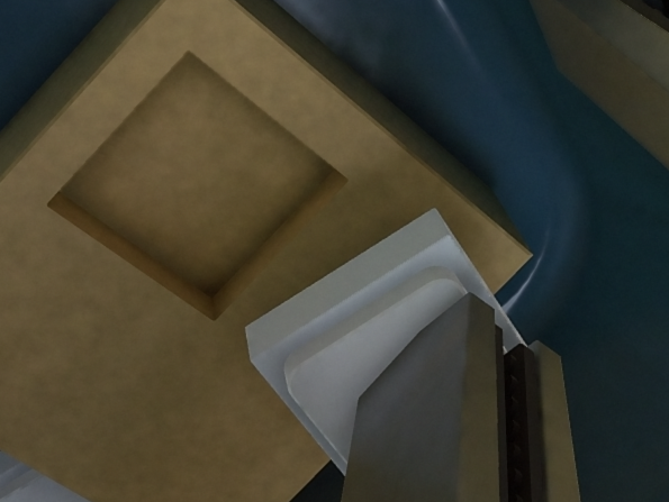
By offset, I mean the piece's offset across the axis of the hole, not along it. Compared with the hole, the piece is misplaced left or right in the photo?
Right
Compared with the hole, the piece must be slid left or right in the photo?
Left
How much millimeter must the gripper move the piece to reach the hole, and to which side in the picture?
22.9 mm to the left
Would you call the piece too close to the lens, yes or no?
No
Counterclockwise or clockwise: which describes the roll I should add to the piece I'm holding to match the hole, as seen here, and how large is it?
Counterclockwise, 15°.
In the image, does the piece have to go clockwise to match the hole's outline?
No.
